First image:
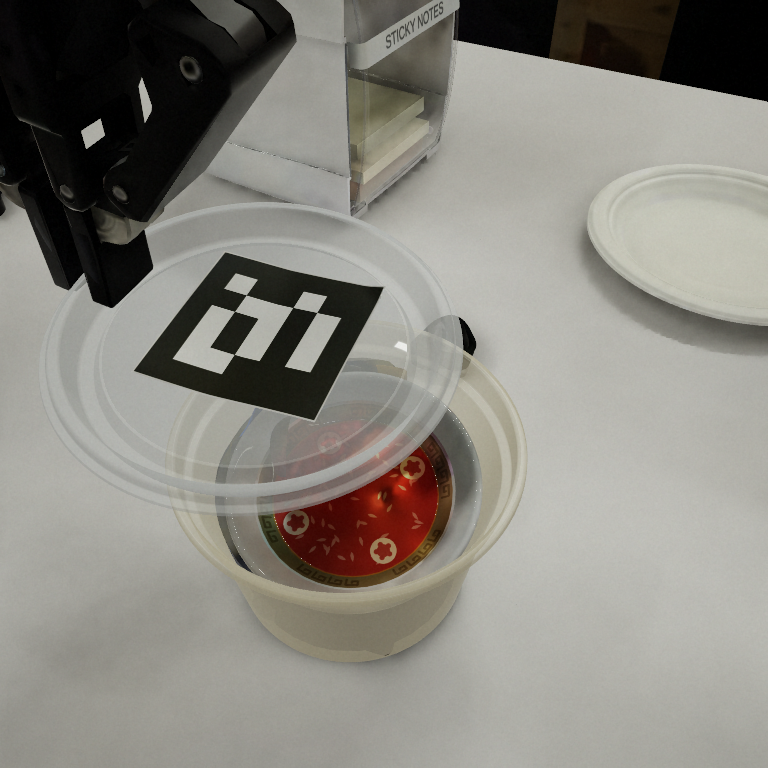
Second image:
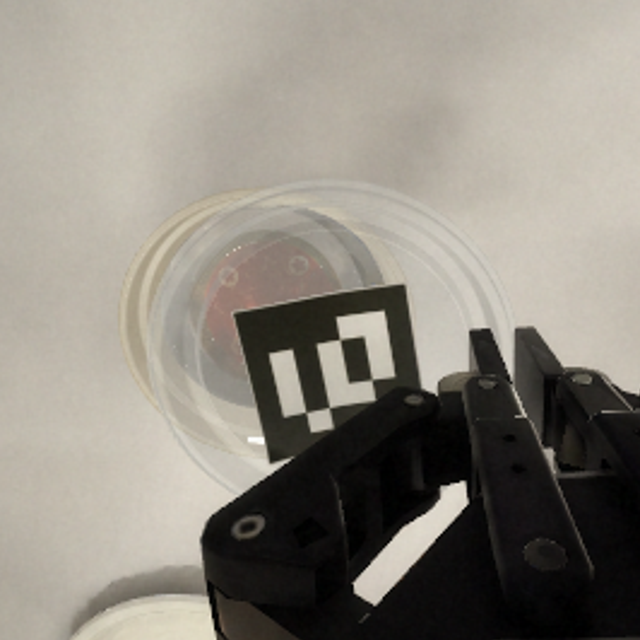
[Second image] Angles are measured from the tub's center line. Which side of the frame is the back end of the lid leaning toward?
Left

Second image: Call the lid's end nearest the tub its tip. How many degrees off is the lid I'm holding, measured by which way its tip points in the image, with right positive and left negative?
4°

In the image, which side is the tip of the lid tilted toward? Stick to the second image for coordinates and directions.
Right

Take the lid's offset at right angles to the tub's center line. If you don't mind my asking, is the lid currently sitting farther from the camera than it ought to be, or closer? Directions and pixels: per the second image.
closer

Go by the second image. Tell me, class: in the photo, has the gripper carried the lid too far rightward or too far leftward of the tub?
It has carried it too far rightward.

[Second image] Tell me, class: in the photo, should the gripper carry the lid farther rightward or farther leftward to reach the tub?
It should carry it farther leftward.

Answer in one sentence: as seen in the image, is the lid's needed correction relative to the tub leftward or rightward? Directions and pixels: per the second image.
Its needed correction is leftward.
